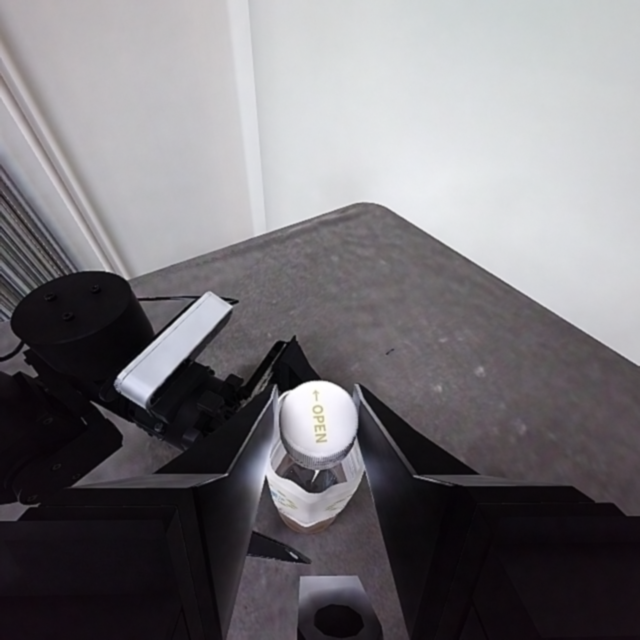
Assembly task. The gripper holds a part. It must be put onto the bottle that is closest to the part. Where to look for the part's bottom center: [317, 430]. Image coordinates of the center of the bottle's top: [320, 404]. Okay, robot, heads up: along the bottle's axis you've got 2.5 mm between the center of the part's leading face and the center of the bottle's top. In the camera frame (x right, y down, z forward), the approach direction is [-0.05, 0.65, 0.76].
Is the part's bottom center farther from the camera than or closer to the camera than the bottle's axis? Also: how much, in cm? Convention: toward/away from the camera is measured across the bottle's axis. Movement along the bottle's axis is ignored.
Closer, 1.25 cm
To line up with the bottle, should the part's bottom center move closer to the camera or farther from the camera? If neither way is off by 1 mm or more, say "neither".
Farther
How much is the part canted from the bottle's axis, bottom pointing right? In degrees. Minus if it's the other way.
0
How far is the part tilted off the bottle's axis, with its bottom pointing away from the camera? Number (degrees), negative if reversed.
-1
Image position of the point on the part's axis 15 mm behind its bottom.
[319, 414]
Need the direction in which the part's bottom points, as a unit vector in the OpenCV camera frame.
[-0.04, 0.66, 0.75]
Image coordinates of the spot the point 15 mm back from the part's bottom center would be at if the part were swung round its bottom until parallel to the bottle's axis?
[319, 415]
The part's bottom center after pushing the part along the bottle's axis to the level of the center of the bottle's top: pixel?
[317, 432]
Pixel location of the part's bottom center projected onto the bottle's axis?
[321, 401]
